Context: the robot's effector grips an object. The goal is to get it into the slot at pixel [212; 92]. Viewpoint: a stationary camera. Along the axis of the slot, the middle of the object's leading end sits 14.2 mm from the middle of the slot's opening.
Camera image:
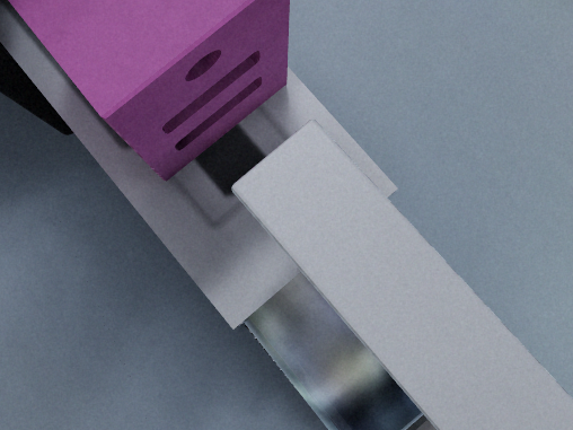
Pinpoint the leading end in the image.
(272, 153)

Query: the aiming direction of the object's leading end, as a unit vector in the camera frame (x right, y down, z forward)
[-0.63, -0.73, 0.26]

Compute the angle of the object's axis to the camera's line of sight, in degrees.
78 deg

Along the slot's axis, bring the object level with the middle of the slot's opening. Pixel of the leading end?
(211, 81)

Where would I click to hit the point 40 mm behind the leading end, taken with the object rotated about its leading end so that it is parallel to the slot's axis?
(459, 375)

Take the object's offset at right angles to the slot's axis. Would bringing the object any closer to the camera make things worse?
Yes

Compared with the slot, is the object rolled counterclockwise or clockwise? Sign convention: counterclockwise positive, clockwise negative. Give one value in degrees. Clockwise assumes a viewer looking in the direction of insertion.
-1

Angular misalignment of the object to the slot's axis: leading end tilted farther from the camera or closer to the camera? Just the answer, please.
Farther

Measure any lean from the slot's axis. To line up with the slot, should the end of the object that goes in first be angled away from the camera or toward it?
toward

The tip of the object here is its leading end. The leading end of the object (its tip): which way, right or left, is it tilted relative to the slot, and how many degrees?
Left, 2°
